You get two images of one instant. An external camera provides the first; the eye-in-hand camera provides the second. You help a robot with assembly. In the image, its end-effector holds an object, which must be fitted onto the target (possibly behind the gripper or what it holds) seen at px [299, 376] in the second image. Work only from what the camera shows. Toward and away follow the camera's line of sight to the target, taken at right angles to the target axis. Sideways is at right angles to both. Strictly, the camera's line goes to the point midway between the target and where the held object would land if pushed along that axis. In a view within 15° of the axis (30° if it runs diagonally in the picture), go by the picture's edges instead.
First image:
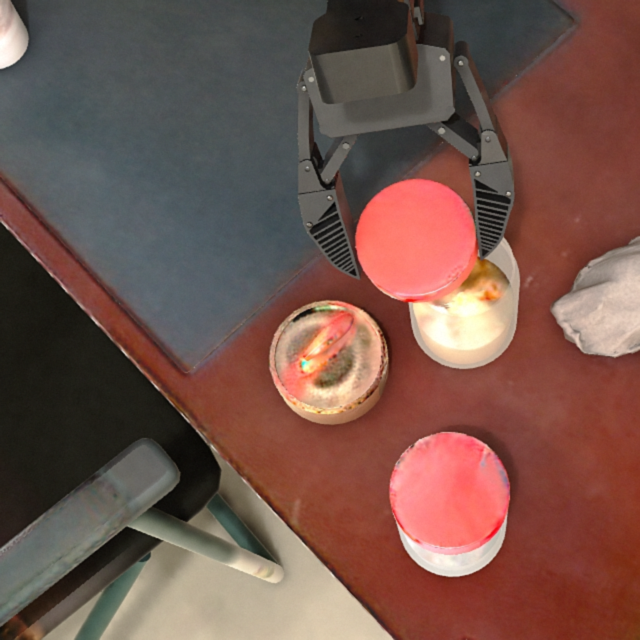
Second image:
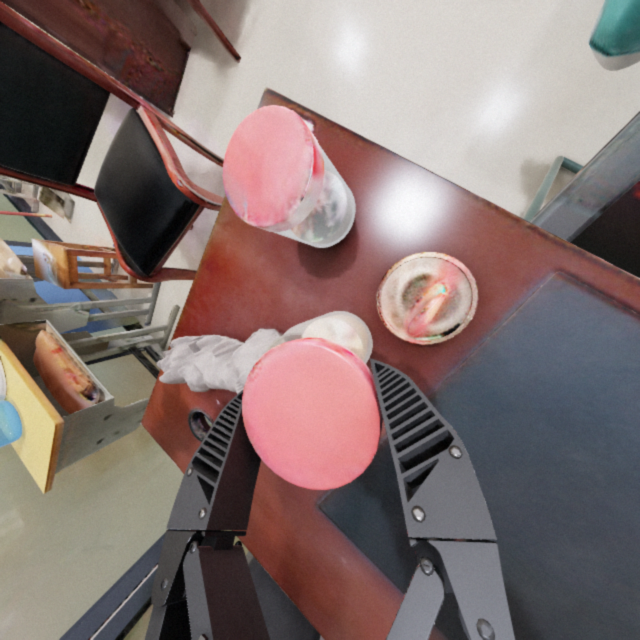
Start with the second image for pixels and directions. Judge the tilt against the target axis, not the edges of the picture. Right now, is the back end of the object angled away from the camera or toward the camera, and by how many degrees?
Toward the camera, 8 degrees

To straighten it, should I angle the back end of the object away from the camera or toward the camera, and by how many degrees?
Away from the camera, 8 degrees

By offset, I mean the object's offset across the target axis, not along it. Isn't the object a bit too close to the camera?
Yes

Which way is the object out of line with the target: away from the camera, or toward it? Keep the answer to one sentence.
It is out of line toward the camera.

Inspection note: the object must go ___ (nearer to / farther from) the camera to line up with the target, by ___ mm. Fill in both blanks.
Farther from, 18.4 mm

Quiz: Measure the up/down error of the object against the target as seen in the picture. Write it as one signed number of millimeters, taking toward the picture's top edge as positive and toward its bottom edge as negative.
-18.1 mm

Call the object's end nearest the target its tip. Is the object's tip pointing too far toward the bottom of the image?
Yes

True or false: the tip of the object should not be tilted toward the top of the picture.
False
